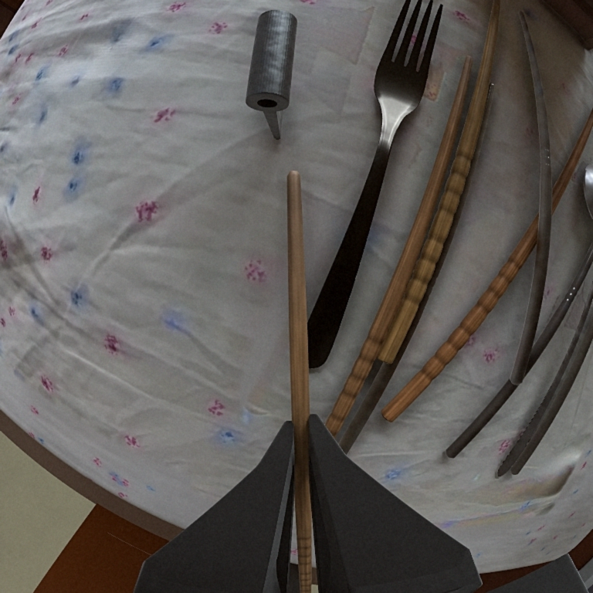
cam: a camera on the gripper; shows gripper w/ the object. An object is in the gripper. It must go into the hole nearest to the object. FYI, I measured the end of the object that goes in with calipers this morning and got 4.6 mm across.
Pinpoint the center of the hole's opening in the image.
(267, 103)
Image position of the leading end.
(293, 171)
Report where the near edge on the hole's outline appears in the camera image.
(267, 99)
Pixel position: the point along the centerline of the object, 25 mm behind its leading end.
(296, 256)
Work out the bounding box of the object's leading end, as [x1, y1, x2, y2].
[286, 170, 300, 172]
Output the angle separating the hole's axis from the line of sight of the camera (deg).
64°
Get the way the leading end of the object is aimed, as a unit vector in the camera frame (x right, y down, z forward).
[-0.03, -0.98, -0.20]
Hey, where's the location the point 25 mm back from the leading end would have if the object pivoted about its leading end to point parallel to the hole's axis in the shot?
(287, 256)
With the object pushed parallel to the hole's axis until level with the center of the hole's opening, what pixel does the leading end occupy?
(299, 101)
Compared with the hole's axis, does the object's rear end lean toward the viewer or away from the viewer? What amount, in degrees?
Away, 1°
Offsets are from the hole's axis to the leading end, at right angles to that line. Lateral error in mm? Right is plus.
9.7 mm
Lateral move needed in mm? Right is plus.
-9.7 mm
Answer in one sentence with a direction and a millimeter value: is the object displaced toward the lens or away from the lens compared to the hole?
It is displaced 3.4 mm toward the lens.
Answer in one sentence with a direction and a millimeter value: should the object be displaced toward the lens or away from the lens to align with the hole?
It should be displaced 3.4 mm away from the lens.
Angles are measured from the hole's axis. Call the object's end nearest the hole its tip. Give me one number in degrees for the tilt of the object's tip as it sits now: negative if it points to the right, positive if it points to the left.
+6°
